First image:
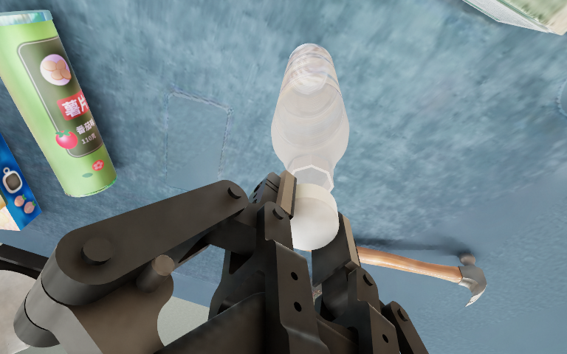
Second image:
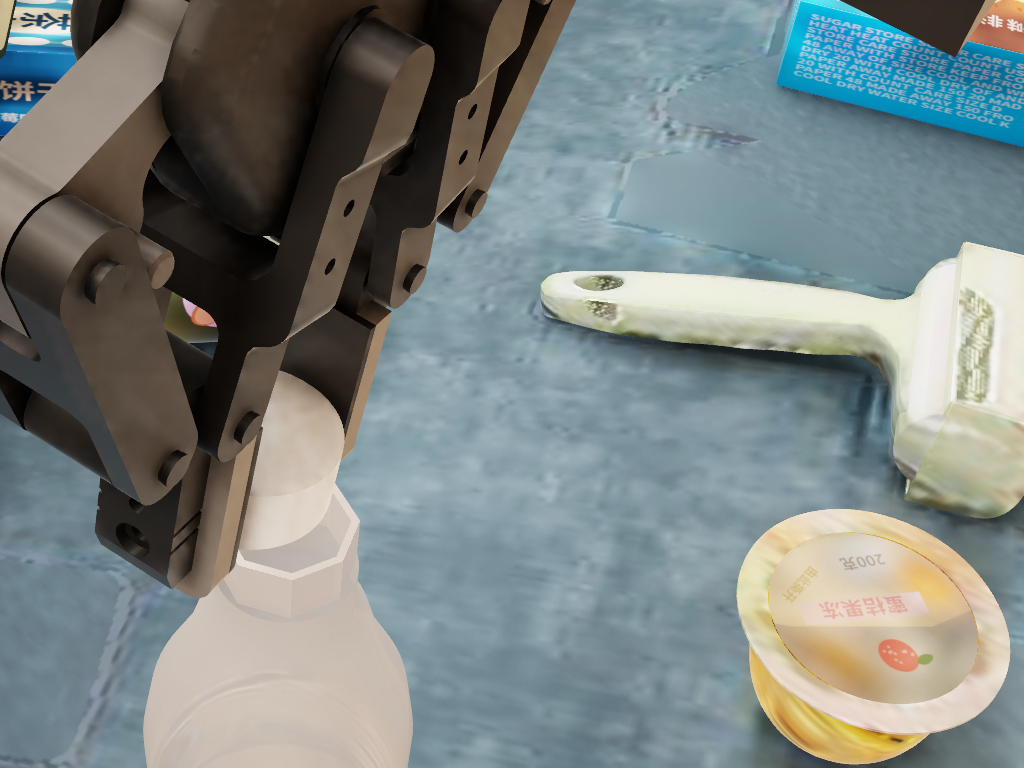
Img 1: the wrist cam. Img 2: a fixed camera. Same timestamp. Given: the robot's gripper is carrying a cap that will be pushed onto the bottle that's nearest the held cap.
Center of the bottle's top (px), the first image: (309, 185)
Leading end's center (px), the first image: (306, 209)
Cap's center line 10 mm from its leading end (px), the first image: (306, 221)
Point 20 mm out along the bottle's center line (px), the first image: (309, 210)
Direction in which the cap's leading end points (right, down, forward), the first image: [0.08, -0.46, 0.89]
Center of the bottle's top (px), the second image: (288, 523)
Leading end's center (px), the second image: (242, 481)
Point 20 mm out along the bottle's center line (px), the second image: (291, 445)
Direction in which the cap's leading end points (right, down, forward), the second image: [-0.25, 0.72, 0.65]
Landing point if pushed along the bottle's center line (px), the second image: (242, 520)
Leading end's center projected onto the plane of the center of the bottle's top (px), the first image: (306, 197)

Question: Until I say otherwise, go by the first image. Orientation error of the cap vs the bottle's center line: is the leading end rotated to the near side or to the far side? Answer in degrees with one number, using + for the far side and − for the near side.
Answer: 7

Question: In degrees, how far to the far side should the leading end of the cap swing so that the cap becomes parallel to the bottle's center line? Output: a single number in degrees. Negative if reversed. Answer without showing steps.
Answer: -7

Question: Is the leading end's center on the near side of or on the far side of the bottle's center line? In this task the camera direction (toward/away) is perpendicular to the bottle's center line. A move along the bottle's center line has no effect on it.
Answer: Far side

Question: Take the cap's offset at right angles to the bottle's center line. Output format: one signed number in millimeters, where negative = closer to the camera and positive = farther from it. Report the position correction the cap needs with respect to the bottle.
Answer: -7.8

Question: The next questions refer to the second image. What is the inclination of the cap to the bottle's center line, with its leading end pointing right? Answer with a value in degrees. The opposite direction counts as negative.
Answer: -7

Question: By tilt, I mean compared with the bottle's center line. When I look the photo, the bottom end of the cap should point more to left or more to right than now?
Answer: right
